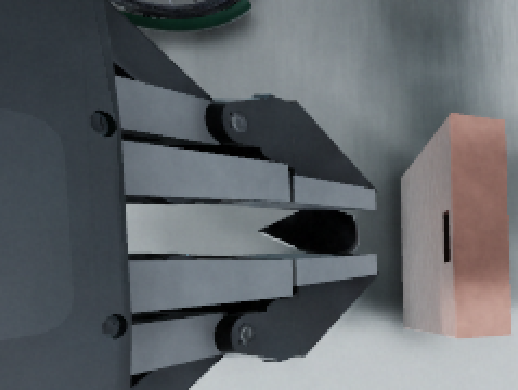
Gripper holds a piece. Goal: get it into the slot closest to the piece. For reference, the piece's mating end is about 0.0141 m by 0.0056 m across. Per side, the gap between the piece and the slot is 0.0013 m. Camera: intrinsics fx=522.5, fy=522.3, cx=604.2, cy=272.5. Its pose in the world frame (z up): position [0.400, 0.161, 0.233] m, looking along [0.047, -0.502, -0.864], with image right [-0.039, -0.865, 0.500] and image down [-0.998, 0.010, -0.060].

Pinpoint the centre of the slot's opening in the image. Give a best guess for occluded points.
(446,236)
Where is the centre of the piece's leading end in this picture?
(358,233)
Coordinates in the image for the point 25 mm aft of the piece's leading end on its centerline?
(262,230)
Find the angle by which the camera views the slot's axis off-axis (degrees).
77 deg
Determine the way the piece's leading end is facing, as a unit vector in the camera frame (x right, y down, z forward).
[0.96, 0.01, 0.27]
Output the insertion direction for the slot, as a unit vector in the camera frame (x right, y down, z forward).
[0.86, -0.01, 0.50]
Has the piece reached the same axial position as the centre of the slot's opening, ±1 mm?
No
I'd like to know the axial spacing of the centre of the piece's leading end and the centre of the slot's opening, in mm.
26.5 mm
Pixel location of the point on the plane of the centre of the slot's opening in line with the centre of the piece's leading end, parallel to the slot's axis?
(448,236)
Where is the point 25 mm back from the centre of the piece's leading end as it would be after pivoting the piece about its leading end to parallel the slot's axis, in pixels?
(257,231)
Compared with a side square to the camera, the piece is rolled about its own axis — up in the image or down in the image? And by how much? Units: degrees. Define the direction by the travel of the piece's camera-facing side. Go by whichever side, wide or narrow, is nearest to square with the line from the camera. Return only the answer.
Up, 15 deg
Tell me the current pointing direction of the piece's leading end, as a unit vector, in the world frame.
[-0.04, -0.97, 0.24]
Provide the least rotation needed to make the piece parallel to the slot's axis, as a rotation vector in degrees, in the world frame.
[14, 0, 2]
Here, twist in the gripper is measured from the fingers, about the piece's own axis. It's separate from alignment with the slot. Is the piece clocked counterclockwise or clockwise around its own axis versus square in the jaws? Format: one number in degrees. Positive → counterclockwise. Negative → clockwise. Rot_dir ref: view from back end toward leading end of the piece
15
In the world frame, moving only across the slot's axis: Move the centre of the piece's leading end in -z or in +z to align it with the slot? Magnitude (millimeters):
Can't tell exactly from this view: somewhere between 12.0 mm -z and 0.0 mm. I'd look again from closer, or from another side.
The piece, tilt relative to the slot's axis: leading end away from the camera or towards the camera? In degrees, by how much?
Towards, 14 deg
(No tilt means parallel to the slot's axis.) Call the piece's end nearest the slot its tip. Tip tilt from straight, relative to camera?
14° toward the camera.
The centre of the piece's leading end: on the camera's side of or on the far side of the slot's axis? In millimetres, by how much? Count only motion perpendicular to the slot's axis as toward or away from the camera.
Unclear from this view: probably between 9.0 mm to the camera's side and 4.0 mm to the far side. I'd look again from closer, or from another side.
